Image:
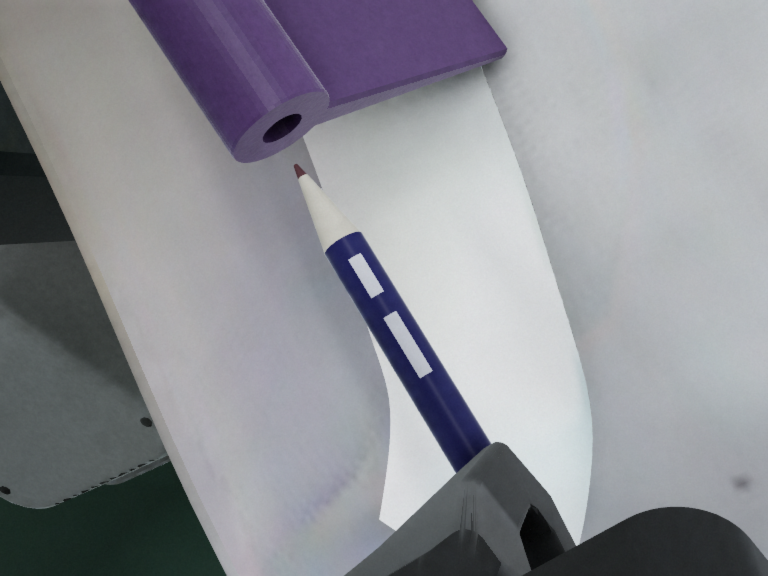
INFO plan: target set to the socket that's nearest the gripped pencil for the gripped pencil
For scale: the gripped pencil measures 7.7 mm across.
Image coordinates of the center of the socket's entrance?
x=282, y=128
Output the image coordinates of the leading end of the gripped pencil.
x=294, y=164
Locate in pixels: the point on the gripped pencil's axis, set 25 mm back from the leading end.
x=364, y=278
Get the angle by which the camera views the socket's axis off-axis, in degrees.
70
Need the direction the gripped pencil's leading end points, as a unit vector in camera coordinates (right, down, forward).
[-0.51, -0.83, 0.22]
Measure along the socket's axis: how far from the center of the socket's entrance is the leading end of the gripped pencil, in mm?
9 mm
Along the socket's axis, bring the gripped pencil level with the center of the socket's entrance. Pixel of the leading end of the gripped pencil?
x=268, y=125
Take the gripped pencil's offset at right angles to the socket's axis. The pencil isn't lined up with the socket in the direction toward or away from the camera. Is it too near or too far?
Too near
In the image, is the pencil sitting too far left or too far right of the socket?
Left
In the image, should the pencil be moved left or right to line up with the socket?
Right
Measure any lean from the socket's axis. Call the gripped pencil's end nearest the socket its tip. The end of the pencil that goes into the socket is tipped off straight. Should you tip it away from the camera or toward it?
toward
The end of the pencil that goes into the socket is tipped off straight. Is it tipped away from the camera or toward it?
away
